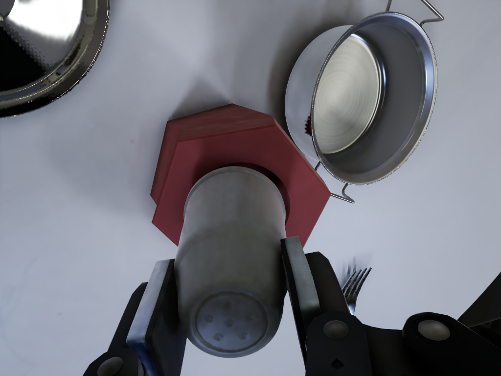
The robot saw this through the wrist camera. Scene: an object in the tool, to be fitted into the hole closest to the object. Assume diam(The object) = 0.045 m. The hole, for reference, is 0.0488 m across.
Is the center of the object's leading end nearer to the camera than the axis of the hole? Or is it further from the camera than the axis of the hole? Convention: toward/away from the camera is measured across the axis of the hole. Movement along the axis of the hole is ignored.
Nearer
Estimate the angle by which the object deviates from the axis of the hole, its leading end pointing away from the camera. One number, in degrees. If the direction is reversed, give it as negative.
+4
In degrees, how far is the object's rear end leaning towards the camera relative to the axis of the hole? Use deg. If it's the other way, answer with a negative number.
+4
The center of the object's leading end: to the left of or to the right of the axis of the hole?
Left
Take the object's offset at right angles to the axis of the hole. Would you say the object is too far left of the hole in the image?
Yes
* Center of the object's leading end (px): (235, 212)
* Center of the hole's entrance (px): (240, 209)
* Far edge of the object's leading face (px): (235, 255)
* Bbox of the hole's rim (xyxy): [190, 162, 290, 250]
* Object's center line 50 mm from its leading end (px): (232, 276)
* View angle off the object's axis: 24°
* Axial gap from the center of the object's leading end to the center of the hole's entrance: 12.1 mm
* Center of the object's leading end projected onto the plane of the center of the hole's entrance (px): (235, 200)
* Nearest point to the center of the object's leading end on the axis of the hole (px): (241, 221)
